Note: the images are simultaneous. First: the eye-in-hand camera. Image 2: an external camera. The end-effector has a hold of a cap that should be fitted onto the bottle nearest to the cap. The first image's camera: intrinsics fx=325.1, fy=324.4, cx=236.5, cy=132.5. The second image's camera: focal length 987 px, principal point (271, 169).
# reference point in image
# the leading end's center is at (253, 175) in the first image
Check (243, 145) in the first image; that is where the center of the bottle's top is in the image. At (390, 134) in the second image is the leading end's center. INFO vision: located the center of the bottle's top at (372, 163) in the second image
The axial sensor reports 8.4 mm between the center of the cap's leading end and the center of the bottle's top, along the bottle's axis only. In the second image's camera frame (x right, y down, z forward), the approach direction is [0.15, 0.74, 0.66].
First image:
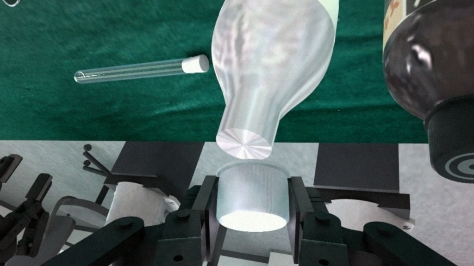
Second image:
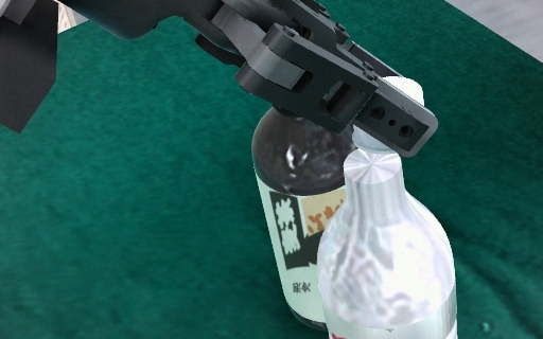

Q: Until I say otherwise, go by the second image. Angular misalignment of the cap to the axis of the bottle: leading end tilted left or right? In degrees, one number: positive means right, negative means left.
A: 1
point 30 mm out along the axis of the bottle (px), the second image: (366, 112)
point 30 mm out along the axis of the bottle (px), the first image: (226, 207)
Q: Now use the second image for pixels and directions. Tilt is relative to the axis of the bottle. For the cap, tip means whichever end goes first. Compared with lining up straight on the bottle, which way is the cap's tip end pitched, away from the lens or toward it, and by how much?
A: Toward the lens, 12°
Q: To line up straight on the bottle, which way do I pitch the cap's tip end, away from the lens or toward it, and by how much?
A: Away from the lens, 12°
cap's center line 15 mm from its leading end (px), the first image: (252, 206)
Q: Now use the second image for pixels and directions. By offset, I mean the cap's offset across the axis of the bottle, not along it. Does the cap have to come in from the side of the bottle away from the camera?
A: Yes
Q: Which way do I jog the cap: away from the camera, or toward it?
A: toward
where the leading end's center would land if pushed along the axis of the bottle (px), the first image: (257, 160)
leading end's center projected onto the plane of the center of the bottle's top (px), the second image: (392, 149)
